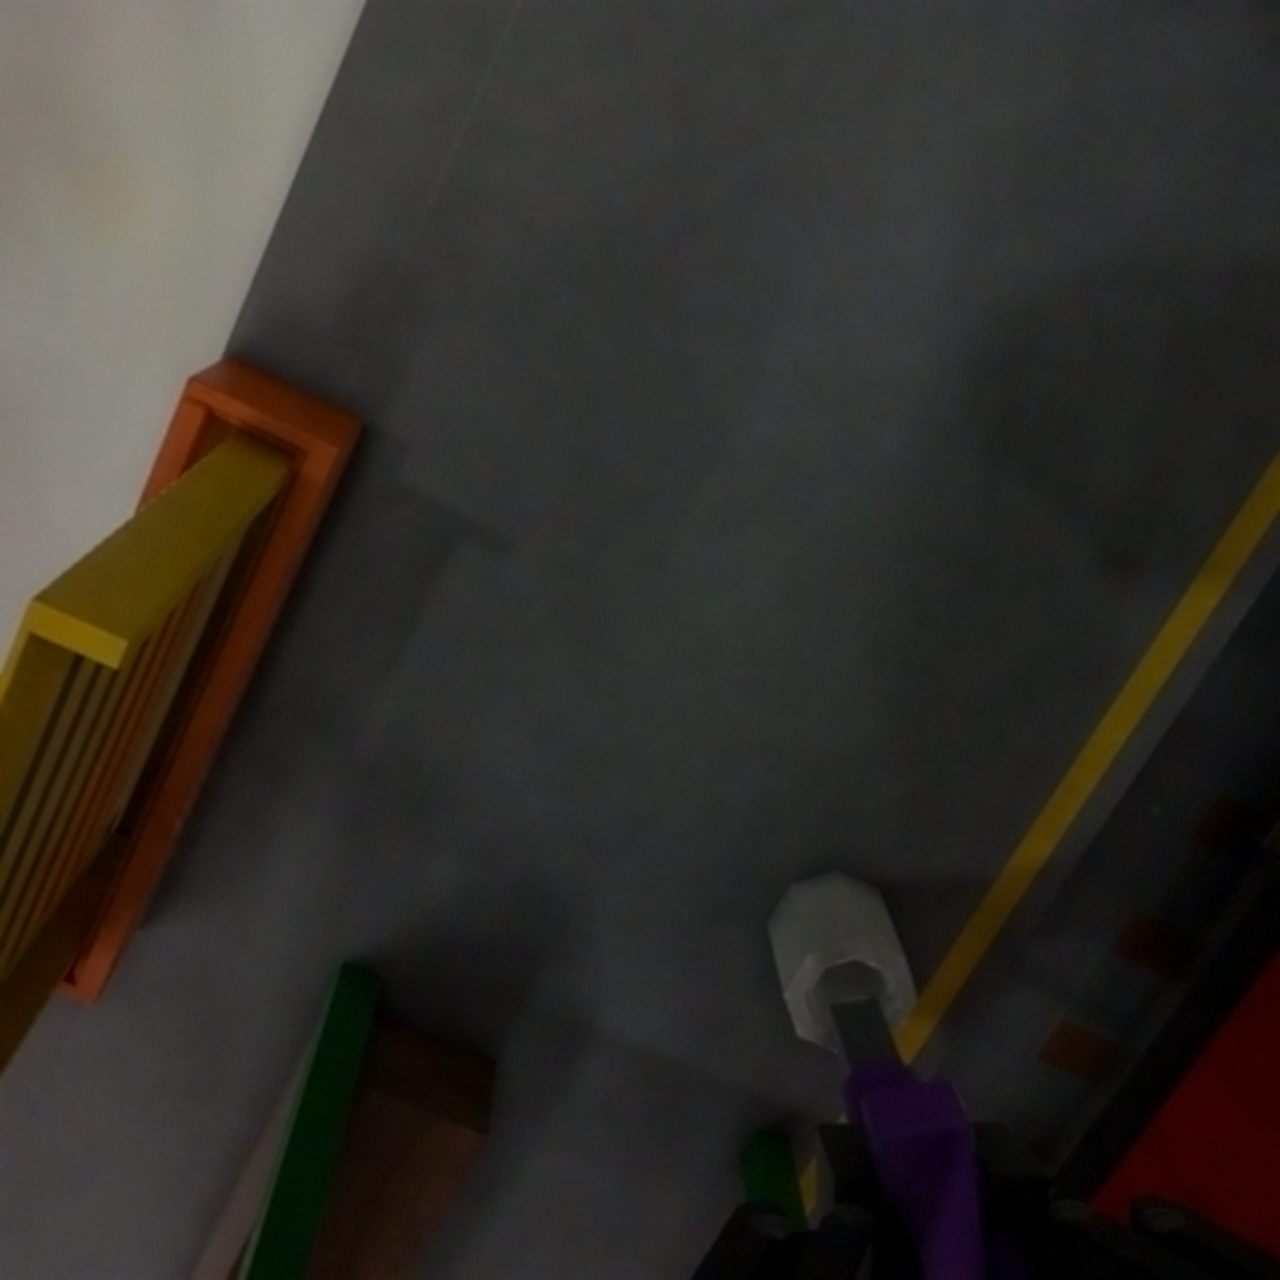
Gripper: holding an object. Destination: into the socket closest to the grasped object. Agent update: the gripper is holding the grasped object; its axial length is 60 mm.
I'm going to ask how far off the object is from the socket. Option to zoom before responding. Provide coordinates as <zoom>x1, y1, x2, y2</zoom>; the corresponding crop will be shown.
<zoom>690, 840, 980, 1130</zoom>
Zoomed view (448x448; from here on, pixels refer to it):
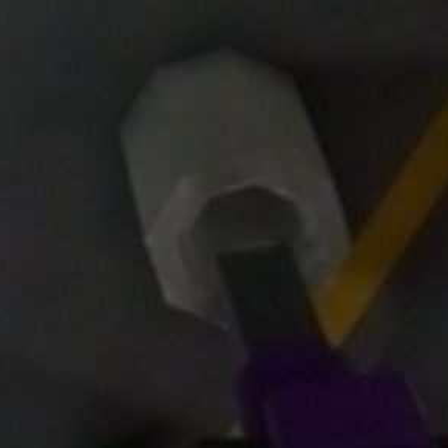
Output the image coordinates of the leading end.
(251, 268)
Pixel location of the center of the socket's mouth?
(249, 244)
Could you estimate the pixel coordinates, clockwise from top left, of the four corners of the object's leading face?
(216, 245), (278, 234), (286, 291), (224, 301)
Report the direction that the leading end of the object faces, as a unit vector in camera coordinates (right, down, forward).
[-0.03, -0.23, 0.97]
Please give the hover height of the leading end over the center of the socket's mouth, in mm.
11 mm
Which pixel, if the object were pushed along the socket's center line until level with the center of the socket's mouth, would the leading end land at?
(234, 211)
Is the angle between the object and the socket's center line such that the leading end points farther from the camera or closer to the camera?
farther
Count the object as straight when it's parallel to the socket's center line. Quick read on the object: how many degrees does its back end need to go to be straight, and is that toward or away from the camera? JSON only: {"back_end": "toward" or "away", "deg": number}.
{"back_end": "away", "deg": 6}
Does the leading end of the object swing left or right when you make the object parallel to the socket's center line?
right
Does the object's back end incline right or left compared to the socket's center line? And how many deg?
right, 2°
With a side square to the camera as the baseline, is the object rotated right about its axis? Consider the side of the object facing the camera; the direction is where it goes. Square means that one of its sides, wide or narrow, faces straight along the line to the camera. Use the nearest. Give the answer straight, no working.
yes
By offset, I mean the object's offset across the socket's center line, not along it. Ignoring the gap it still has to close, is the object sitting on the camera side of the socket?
Yes
